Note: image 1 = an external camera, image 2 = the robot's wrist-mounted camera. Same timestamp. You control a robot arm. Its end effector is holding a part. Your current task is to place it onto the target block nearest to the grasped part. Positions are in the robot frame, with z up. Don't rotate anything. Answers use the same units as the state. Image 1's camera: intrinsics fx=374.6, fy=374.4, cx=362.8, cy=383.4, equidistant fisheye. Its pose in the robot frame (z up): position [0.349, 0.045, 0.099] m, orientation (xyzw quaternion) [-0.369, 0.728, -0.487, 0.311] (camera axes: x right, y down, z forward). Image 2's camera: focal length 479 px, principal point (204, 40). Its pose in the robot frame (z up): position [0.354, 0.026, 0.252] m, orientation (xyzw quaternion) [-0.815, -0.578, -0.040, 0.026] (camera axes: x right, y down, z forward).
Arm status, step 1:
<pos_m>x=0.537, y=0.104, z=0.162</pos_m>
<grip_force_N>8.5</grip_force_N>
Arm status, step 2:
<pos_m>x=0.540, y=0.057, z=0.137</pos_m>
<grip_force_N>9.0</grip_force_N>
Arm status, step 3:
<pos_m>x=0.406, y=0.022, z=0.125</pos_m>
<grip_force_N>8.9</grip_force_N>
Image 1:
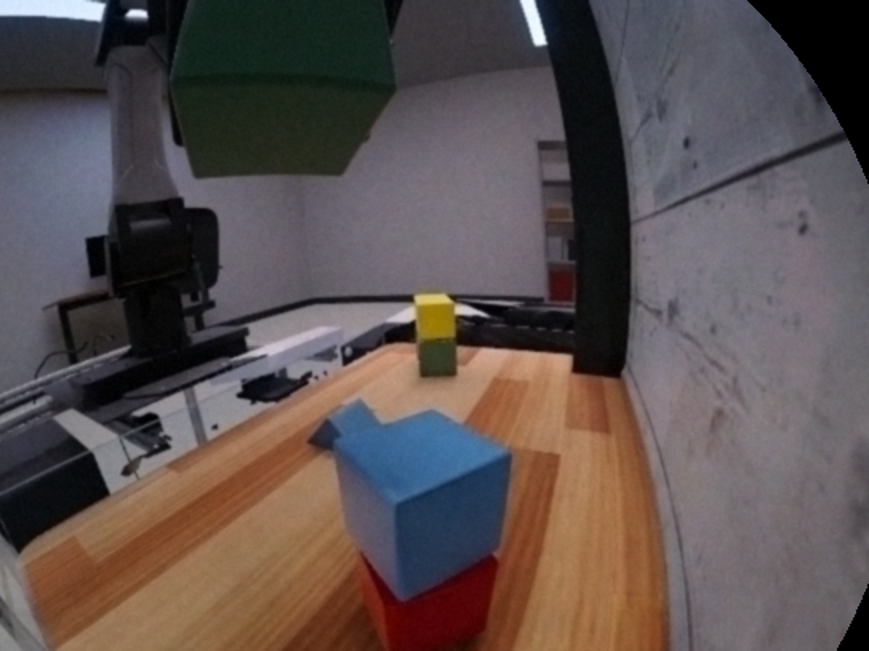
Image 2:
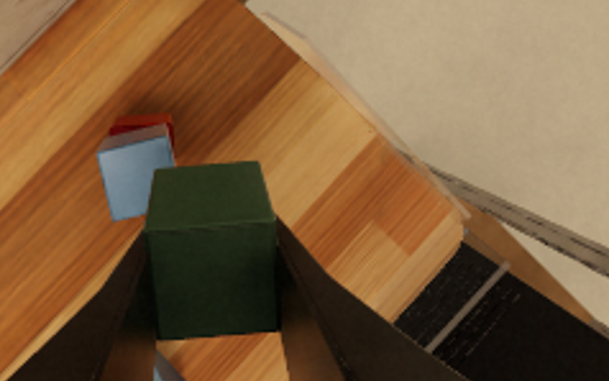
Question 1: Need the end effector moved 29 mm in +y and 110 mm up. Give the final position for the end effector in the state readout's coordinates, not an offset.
x=0.406, y=0.051, z=0.235
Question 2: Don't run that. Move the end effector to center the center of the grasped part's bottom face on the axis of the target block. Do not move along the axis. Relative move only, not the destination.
x=0.001, y=-0.024, z=0.000
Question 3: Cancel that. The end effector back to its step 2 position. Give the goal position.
x=0.540, y=0.057, z=0.137
